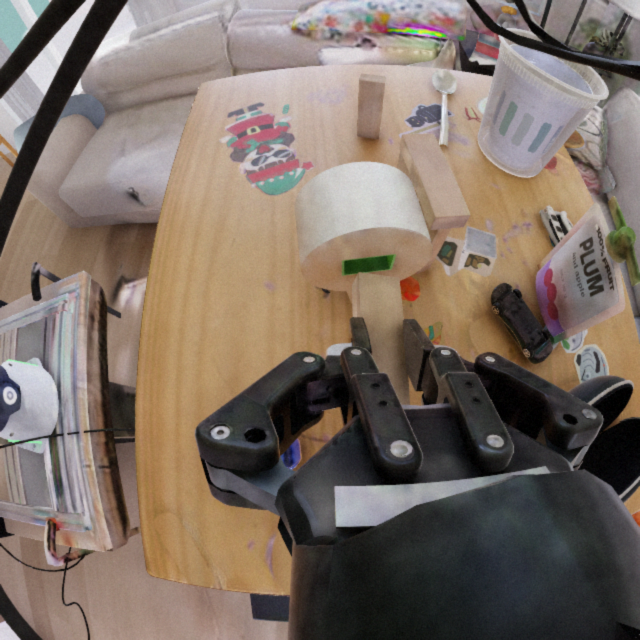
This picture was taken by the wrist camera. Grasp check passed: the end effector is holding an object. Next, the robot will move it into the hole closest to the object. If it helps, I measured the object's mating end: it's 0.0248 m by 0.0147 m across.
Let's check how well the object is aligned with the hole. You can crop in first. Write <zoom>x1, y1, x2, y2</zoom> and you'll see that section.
<zoom>310, 240, 490, 420</zoom>
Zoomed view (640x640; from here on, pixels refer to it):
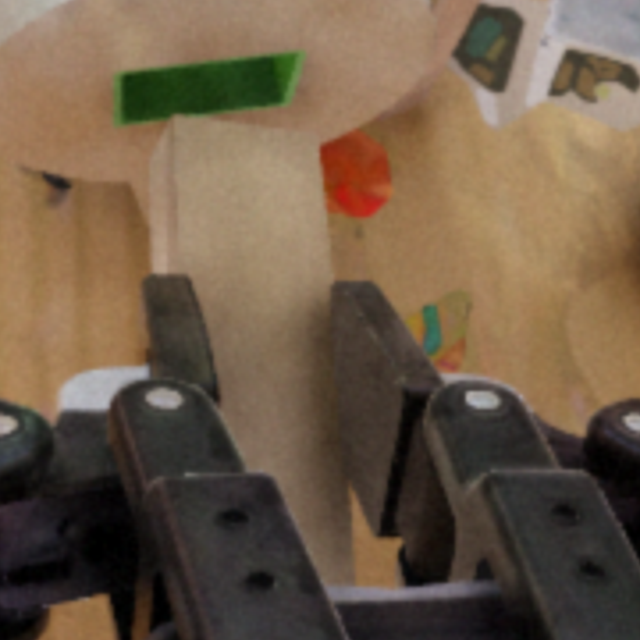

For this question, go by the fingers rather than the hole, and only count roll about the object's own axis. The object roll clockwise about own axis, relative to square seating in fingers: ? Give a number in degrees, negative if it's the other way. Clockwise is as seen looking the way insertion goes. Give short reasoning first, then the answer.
Across its leading end, its midline runs from (159, 136) to (302, 155)
Square in the fingers, that would run from (157, 143) to (305, 149)
So it's rolled about 10° clockwise
Answer: 10

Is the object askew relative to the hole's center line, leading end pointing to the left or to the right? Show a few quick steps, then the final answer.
Leading end at (232, 146)
50 mm back along its center line: (249, 439)
If it were straight, that would be at (286, 447)
The difference has a component of 35.2 px to the left
At about 6.71 px/mm, that's 35.2 / 6.71 = 5.2 mm
Its back end leans asin(5.2 / 50) = 6° that way, so its leading end points to the right
Answer: right

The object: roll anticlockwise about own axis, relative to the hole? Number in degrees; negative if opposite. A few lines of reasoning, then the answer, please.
Across its leading end, its midline runs from (159, 136) to (302, 155)
Matched to the hole, that would run from (156, 146) to (306, 145)
So it's rolled about 14° clockwise
Answer: -14

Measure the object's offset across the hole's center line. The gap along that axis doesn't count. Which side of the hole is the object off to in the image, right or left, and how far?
Right, 2.3 mm

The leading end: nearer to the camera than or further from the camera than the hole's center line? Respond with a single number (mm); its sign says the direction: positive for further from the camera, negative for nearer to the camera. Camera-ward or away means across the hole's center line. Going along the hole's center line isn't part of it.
-3.0

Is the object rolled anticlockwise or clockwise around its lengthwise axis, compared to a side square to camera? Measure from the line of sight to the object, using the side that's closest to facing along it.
clockwise

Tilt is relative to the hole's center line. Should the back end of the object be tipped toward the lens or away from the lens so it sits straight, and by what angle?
Away from the lens, 10°

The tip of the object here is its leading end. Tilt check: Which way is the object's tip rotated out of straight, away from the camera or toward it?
The tip is rotated 10° away from the camera.

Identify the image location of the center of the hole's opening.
(206, 89)

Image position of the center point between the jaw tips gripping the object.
(252, 339)

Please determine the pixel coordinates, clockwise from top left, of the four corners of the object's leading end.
(171, 112), (318, 132), (286, 177), (147, 159)

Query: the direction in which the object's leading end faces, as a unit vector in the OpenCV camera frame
[0.02, -0.90, 0.43]

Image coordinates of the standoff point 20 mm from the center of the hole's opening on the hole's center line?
(227, 198)

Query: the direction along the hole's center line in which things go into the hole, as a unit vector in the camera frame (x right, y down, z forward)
[-0.12, -0.95, 0.30]

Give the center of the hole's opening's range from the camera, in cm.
20.0 cm

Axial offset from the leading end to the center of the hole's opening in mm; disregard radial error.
12.4 mm

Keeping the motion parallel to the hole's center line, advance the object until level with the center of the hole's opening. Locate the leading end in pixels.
(218, 79)
